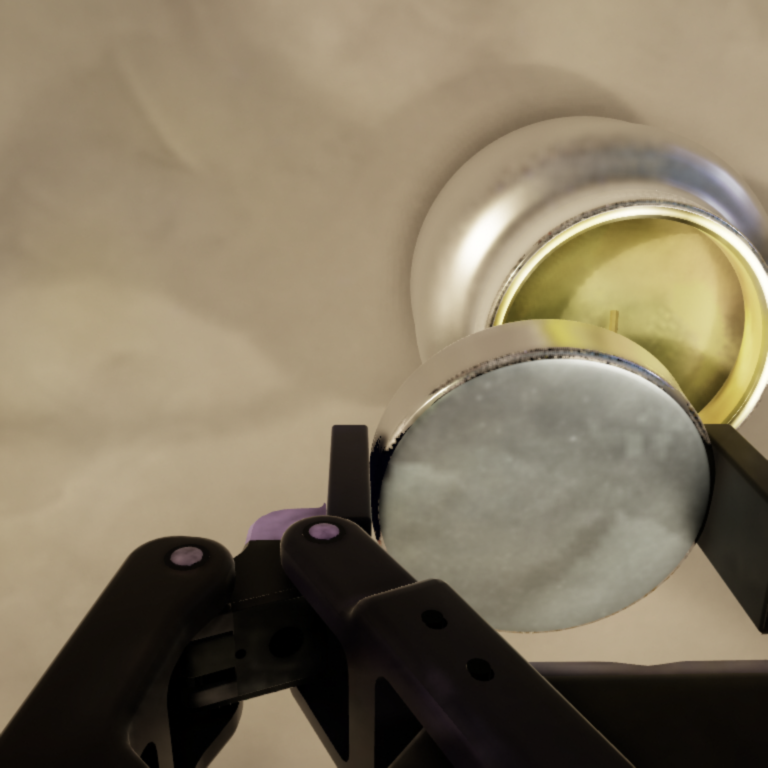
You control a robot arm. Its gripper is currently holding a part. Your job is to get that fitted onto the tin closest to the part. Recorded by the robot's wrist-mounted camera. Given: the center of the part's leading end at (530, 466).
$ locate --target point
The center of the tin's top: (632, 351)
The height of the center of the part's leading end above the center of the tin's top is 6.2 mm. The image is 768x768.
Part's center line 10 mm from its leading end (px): (540, 496)
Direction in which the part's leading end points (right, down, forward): [-0.02, -0.46, 0.89]
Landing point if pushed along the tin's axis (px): (525, 453)
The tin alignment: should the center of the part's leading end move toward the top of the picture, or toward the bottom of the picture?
Up
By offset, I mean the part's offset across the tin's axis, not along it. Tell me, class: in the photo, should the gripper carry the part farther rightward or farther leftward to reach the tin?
It should carry it farther rightward.
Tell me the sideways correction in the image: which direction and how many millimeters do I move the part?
Right, 19.7 mm
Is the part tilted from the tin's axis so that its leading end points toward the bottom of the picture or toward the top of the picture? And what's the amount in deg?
Up, 6 degrees
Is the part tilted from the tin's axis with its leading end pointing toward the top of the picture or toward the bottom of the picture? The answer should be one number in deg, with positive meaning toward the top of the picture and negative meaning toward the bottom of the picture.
6
